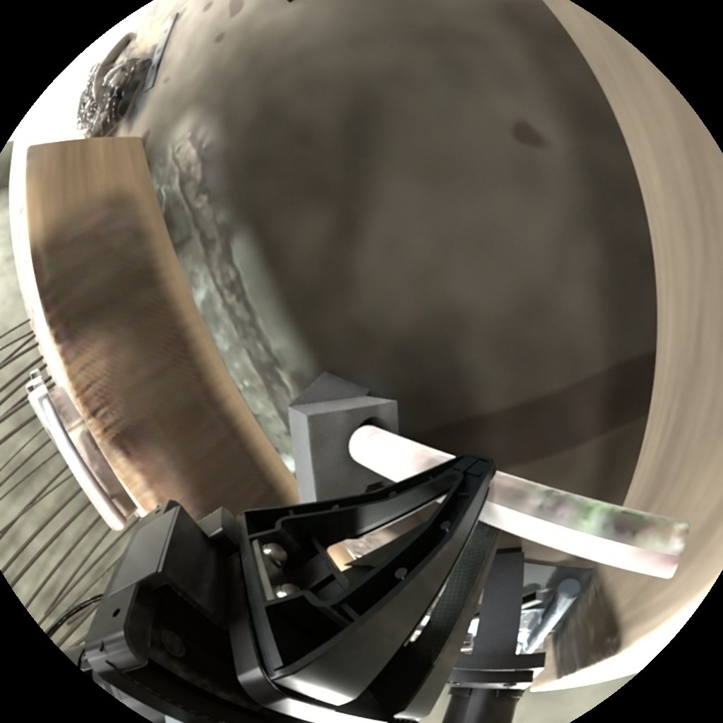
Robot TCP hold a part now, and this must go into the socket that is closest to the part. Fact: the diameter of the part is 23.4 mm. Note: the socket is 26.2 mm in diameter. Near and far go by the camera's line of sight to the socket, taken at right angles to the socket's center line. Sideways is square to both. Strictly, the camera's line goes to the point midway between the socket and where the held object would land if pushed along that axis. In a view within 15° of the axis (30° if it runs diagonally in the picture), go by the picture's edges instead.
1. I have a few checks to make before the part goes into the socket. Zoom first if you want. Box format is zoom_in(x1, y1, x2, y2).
zoom_in(310, 320, 480, 490)
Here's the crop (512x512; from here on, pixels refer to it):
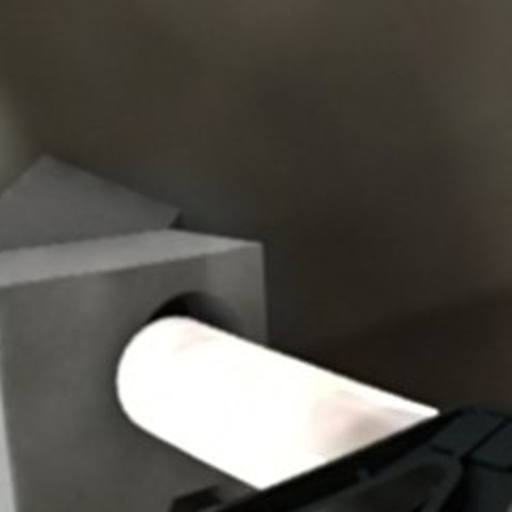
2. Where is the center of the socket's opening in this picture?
(192, 353)
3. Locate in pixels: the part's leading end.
(171, 375)
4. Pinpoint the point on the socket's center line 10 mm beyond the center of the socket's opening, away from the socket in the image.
(218, 363)
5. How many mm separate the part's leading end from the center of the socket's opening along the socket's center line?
3.0 mm
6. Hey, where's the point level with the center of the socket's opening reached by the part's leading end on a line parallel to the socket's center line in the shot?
(163, 372)
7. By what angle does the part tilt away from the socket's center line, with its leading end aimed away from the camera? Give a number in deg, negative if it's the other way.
5.1
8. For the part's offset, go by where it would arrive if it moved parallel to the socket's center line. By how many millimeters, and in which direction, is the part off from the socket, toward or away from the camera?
4.6 mm toward the camera
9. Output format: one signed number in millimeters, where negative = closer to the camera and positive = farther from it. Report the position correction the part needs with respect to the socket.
4.6
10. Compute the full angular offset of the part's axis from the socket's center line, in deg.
5.2°
